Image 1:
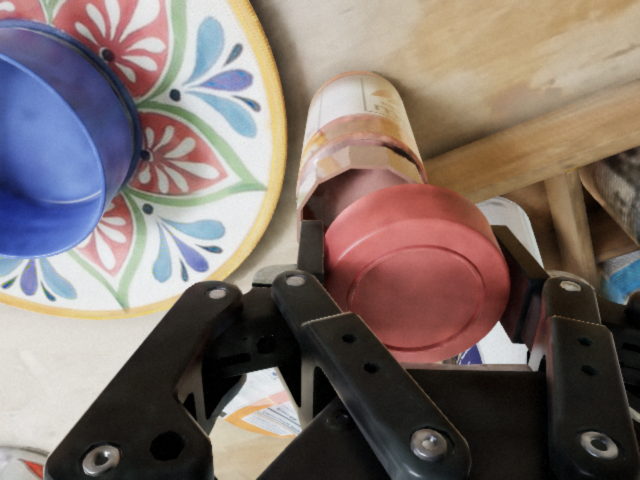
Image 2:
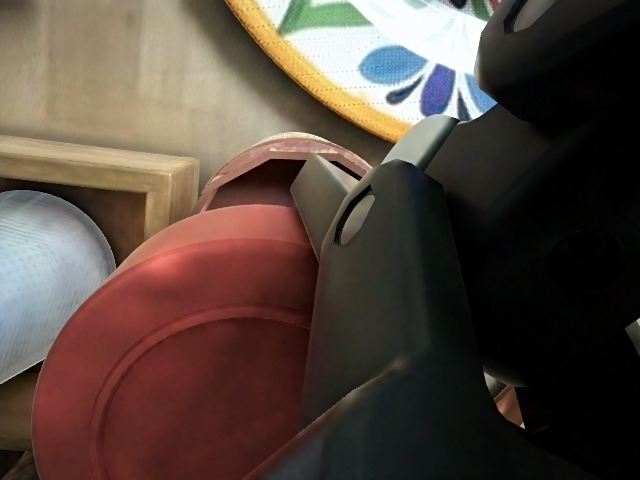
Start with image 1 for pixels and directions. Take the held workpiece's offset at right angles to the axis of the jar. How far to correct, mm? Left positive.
12 mm

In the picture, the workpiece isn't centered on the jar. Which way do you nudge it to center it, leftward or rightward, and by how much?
Leftward, 12 mm

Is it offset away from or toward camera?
Away

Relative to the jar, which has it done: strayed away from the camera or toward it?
away
